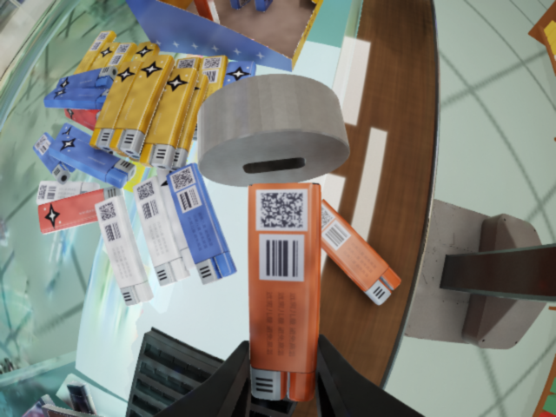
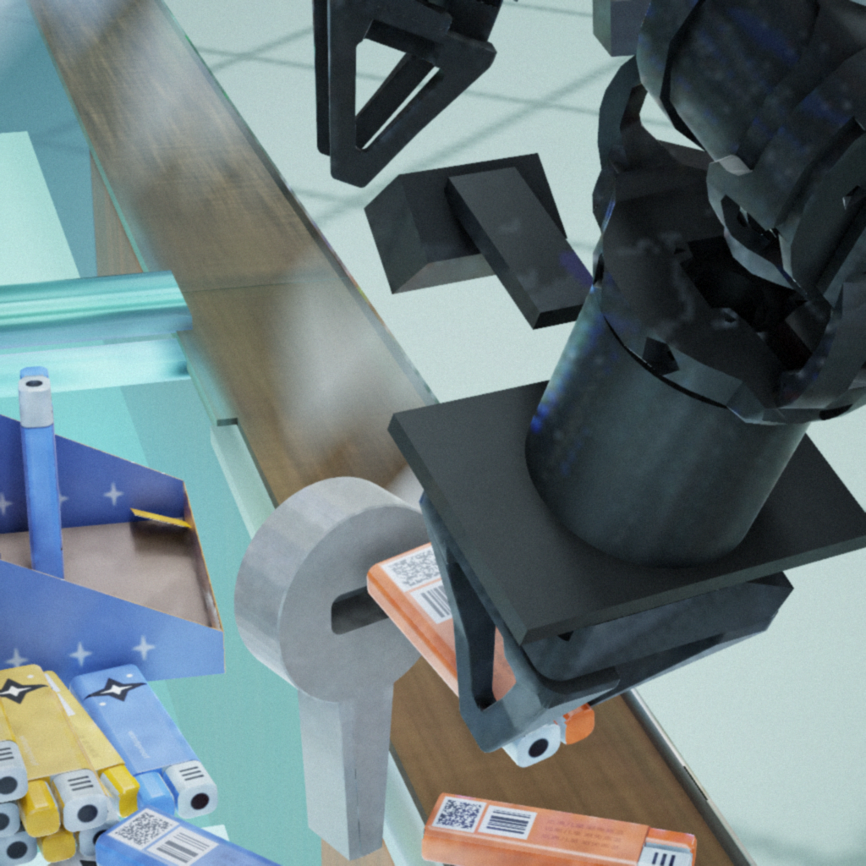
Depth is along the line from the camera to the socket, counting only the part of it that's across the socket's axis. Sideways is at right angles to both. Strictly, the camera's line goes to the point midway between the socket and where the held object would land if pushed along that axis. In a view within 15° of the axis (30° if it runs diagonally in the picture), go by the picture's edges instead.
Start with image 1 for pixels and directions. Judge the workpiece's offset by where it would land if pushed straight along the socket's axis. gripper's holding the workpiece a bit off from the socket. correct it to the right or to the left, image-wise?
to the left

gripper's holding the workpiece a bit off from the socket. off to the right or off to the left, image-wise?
to the right

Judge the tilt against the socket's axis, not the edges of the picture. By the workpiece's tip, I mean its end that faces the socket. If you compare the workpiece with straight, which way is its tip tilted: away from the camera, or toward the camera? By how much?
Toward the camera, 10 degrees

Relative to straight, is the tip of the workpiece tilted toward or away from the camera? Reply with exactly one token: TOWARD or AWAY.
TOWARD

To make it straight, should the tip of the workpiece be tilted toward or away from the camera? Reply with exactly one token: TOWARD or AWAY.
AWAY

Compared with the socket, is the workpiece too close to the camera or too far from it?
Too close

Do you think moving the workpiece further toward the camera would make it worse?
Yes

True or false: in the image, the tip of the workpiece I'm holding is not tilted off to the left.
True

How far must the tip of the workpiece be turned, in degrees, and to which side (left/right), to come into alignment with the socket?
7 degrees, left
